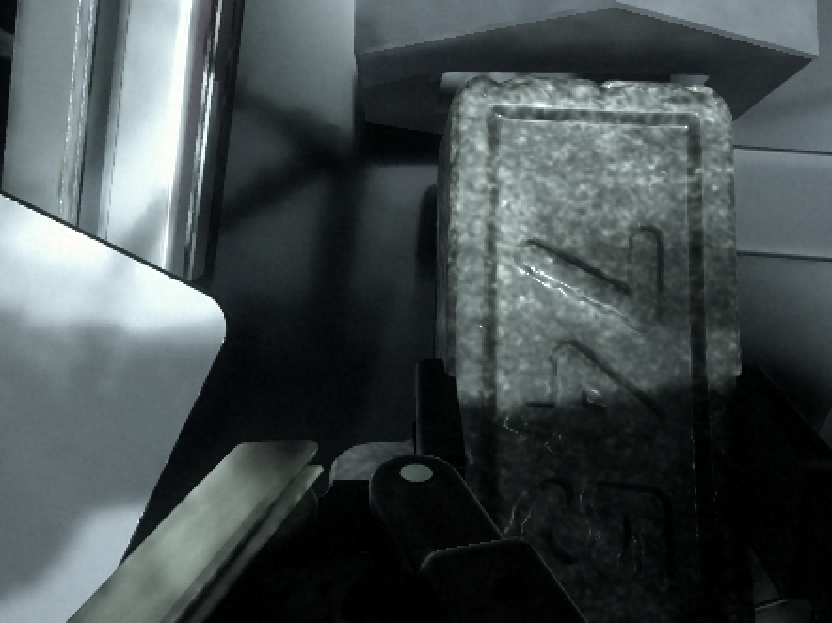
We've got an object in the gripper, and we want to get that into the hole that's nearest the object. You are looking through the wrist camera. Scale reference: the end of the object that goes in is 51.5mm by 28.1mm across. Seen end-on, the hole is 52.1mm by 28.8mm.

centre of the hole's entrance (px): (564, 95)
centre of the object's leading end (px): (575, 99)
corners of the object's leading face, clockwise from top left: (466, 67), (712, 74), (667, 126), (454, 120)
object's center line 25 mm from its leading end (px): (577, 225)
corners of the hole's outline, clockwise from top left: (439, 71), (714, 74), (672, 115), (435, 112)
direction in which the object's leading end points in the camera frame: [0.02, -0.98, 0.22]
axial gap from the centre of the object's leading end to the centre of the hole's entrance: 4.1 mm
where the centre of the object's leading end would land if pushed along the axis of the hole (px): (574, 78)
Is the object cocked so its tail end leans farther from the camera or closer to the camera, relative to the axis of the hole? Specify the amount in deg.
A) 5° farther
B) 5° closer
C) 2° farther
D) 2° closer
B
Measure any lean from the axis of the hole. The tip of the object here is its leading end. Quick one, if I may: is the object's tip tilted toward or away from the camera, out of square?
Away
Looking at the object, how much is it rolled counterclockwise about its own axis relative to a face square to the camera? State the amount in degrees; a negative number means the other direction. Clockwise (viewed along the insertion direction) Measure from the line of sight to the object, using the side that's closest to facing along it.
-12
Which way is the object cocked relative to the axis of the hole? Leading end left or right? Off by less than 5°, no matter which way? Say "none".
none
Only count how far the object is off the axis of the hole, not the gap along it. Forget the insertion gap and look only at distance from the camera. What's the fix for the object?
Move it away from the camera.
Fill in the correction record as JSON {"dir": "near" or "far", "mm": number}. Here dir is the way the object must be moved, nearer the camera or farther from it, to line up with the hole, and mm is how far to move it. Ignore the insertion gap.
{"dir": "far", "mm": 10.7}
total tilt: 5°
